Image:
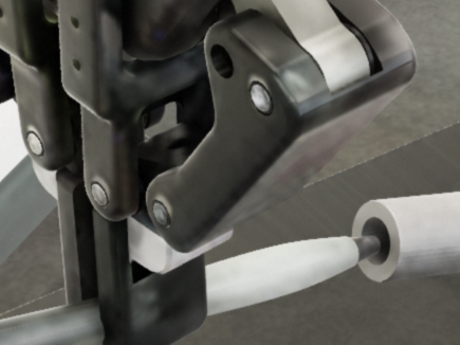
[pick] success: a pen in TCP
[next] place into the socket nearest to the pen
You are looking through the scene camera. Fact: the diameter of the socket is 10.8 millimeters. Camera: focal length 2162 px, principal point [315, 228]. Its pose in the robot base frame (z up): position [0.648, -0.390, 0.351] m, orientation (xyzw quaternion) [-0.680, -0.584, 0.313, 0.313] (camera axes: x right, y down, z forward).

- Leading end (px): [375, 244]
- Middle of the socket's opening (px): [375, 241]
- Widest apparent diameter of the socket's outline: 49 px
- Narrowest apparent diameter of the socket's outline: 29 px
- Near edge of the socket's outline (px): [390, 239]
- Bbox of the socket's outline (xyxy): [361, 217, 390, 265]
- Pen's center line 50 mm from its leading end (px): [205, 291]
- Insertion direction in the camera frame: [0.82, -0.09, 0.57]
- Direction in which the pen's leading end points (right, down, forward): [0.72, -0.19, 0.67]
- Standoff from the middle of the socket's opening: 1.3 mm
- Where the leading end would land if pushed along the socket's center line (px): [379, 243]

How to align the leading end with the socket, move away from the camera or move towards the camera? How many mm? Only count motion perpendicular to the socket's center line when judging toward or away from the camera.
Away, 1.4 mm

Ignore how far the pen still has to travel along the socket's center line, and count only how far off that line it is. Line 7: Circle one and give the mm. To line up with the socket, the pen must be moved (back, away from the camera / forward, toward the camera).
Back, away from the camera, 1.4 mm

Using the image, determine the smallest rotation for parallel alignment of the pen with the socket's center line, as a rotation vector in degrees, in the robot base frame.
[0, -3, -9]

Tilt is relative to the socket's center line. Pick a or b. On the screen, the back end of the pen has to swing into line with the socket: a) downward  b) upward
b

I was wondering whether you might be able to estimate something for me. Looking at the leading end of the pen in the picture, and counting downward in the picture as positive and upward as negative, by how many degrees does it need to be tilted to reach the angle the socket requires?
+7°

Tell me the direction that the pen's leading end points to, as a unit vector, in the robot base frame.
[-0.56, 0.78, -0.30]

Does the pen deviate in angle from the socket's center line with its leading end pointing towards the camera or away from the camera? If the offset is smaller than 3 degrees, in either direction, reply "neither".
Away

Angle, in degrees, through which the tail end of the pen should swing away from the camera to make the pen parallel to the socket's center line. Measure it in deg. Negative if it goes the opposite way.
8

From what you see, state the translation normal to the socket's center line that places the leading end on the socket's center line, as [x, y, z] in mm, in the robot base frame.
[-1.4, -0.7, -0.2]

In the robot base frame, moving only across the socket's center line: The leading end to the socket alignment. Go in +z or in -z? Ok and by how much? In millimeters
-z, 0.2 mm
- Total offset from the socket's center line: 1.6 mm
